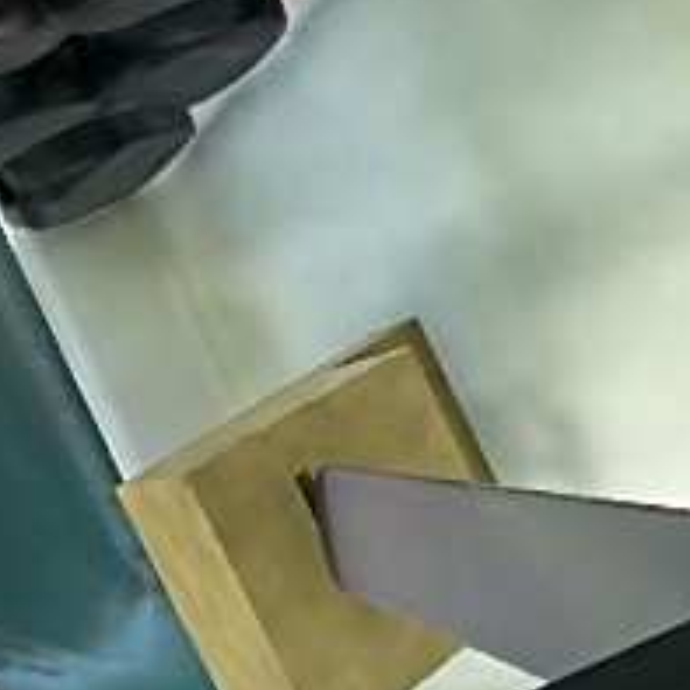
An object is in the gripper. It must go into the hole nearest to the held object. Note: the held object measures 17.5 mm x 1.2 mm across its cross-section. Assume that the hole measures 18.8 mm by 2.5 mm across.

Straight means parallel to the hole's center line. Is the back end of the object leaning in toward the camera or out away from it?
toward
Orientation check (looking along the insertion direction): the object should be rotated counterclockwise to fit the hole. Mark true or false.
True
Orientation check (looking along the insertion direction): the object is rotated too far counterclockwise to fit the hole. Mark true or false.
False
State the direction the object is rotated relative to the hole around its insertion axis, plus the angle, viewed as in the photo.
clockwise, 17°
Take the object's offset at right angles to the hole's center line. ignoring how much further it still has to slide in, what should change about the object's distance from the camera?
make it farther
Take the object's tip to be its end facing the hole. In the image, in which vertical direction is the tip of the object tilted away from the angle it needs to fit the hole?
Up
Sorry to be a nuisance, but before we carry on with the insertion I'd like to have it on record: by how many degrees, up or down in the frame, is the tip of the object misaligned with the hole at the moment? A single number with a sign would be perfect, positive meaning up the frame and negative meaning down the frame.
+6°
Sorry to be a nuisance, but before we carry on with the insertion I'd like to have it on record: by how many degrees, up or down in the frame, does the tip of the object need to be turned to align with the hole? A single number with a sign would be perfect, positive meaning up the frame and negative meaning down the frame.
-6°
